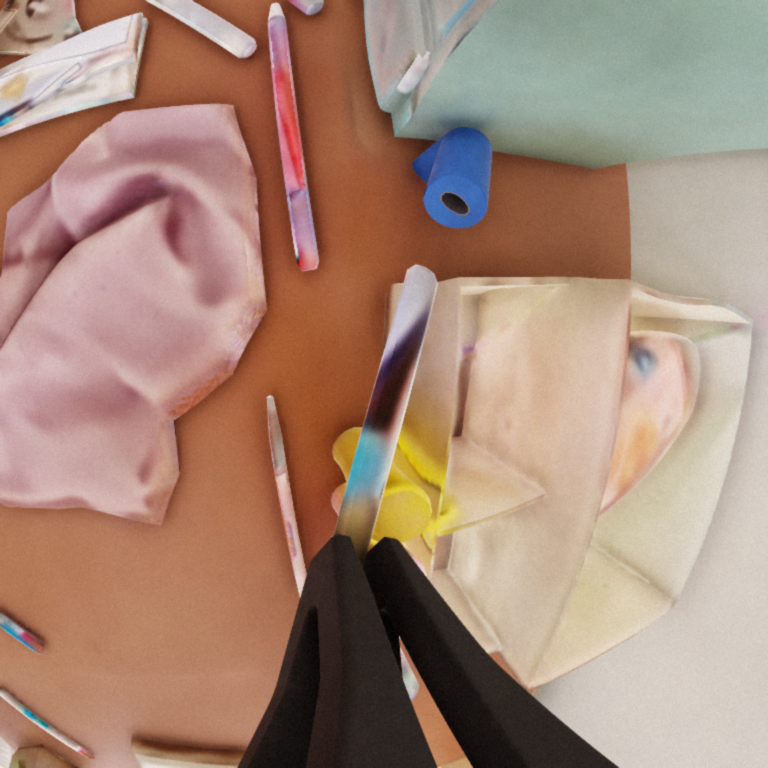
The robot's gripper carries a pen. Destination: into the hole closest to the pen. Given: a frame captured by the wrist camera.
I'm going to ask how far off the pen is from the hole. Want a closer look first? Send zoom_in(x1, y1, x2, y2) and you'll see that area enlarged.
zoom_in(340, 140, 600, 400)
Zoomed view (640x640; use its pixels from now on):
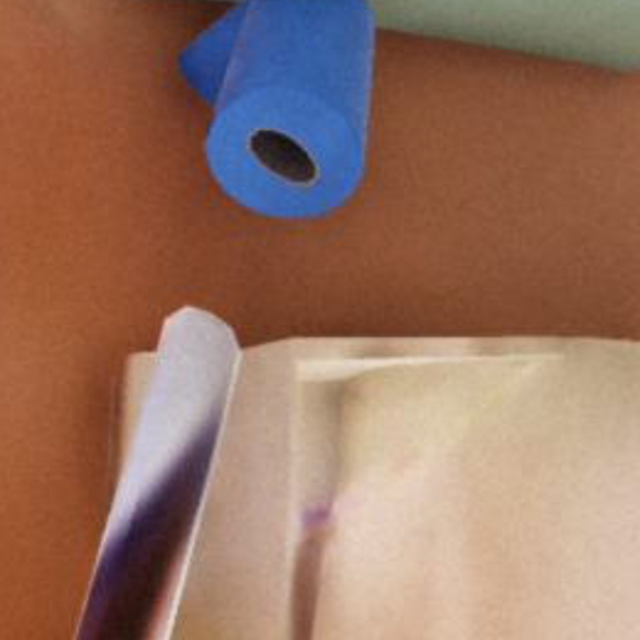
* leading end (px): [208, 320]
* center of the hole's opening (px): [283, 156]
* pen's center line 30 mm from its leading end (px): [136, 593]
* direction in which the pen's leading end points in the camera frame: [0.26, -0.94, 0.22]
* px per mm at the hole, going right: 7.9
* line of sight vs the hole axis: 34 deg
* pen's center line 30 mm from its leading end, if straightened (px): [145, 563]
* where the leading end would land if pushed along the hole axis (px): [252, 146]
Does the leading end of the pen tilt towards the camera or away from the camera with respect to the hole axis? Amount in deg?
towards, 15 deg
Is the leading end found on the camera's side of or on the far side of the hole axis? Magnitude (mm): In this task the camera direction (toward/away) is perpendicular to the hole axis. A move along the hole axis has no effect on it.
camera's side, 0.5 mm
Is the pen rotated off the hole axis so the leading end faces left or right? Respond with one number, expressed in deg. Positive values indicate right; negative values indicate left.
0
